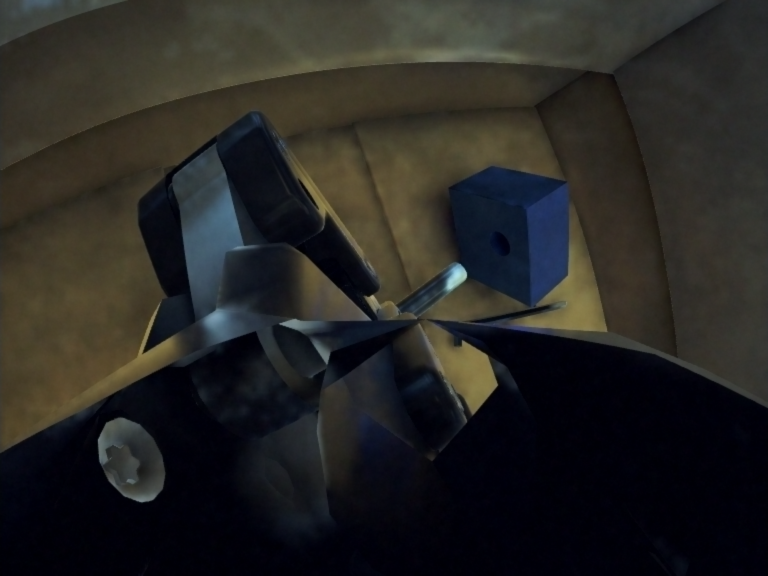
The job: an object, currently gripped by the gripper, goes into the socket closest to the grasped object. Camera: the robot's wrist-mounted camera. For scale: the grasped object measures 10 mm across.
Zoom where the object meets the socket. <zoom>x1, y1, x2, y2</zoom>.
<zoom>360, 200, 550, 390</zoom>
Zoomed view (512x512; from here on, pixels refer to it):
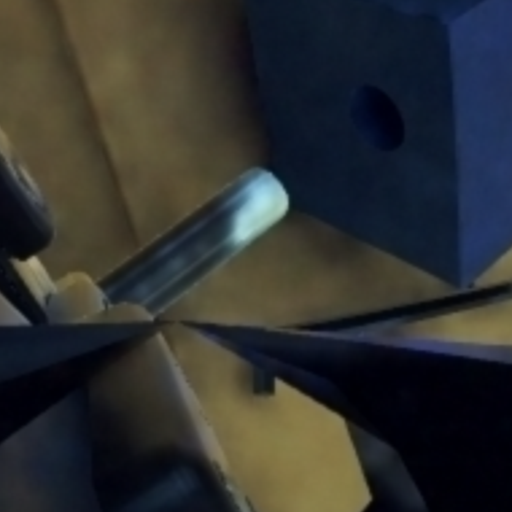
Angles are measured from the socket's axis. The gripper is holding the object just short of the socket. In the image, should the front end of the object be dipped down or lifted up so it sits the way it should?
down
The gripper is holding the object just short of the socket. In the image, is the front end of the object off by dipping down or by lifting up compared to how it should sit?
up
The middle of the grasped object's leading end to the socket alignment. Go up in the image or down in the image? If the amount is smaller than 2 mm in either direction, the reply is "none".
none
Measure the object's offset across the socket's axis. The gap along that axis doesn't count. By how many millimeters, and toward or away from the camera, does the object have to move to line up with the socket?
1.5 mm away from the camera.
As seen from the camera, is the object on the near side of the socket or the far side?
near
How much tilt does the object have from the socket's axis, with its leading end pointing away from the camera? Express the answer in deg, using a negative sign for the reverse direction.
+4
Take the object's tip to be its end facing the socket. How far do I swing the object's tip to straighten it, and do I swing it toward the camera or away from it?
4°, toward the camera
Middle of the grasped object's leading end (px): (267, 192)
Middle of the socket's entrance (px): (376, 118)
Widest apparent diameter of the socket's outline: 74 px
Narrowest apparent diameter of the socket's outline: 45 px
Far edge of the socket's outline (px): (357, 130)
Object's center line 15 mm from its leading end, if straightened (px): (203, 235)
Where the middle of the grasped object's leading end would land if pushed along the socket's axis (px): (380, 115)
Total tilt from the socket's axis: 5°
